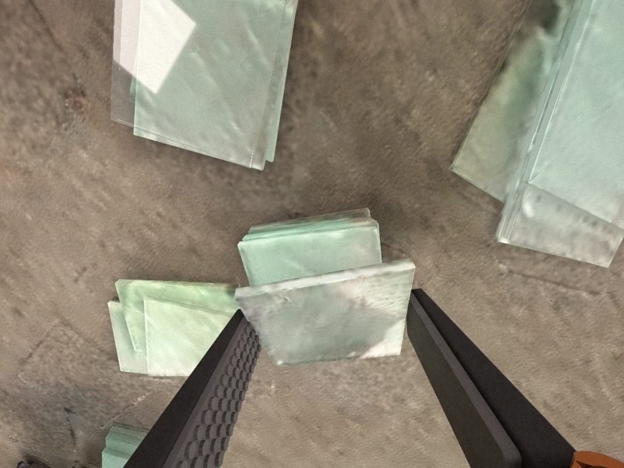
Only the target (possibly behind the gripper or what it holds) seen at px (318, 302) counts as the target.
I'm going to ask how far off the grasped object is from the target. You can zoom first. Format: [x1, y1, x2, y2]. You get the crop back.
[220, 178, 510, 468]
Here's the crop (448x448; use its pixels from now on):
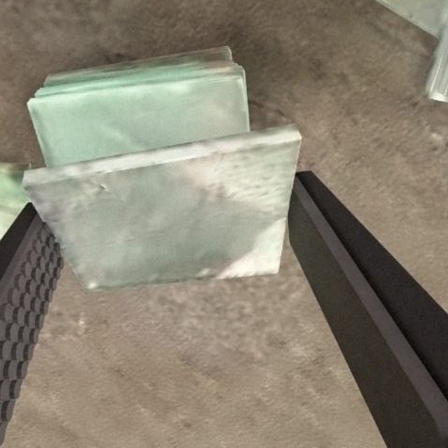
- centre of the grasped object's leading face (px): (168, 220)
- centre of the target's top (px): (151, 191)
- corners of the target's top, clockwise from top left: (25, 104), (244, 72), (260, 267), (78, 286)
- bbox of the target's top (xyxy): [25, 72, 260, 286]
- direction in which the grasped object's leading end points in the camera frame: [-0.03, -0.66, 0.75]
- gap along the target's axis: 13 mm
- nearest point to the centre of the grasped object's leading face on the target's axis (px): (151, 220)
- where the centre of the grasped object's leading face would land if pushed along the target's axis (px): (167, 191)
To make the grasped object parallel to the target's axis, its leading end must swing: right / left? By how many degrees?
right, 2°
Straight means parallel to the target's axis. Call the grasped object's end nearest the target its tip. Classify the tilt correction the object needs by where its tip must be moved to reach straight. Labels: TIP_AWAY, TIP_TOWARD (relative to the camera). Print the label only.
TIP_AWAY
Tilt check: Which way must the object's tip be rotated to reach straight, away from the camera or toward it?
The tip must be rotated 20° away from the camera.
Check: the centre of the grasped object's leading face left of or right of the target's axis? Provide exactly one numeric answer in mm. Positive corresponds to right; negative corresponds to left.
5
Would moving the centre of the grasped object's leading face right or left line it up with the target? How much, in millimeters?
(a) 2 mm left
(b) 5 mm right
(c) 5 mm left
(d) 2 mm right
c
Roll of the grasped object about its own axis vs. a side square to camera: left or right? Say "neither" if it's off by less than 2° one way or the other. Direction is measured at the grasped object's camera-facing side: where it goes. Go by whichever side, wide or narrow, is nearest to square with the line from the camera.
left
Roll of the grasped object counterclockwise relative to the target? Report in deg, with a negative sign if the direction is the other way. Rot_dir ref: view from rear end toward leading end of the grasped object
-1
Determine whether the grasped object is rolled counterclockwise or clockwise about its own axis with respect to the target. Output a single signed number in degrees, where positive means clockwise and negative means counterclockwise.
1
